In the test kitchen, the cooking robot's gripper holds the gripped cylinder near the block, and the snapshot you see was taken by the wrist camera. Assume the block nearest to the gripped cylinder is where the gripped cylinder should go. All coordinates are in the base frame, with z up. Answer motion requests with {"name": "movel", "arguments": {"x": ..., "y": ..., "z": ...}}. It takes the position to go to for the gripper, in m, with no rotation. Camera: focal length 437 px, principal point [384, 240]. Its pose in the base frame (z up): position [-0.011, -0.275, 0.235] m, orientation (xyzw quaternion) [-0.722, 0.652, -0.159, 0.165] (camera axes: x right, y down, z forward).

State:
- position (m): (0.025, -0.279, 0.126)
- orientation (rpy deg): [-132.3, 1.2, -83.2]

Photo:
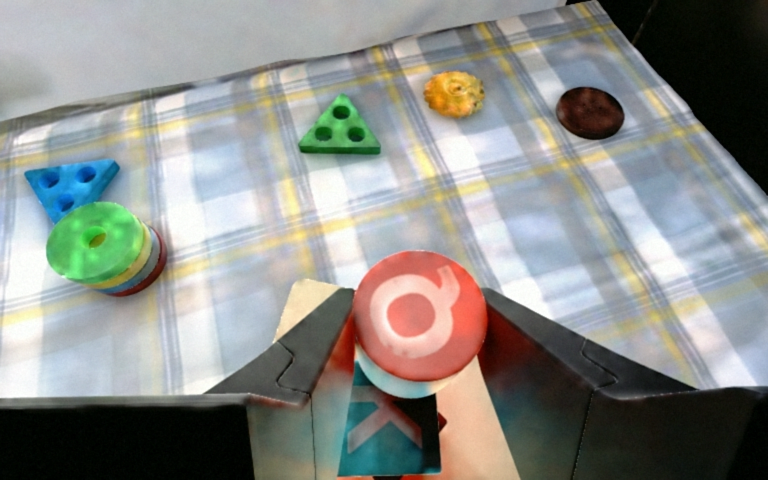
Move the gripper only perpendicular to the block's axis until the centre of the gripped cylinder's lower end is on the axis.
{"name": "movel", "arguments": {"x": 0.006, "y": -0.274, "z": 0.126}}
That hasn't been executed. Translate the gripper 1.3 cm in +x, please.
{"name": "movel", "arguments": {"x": 0.038, "y": -0.279, "z": 0.126}}
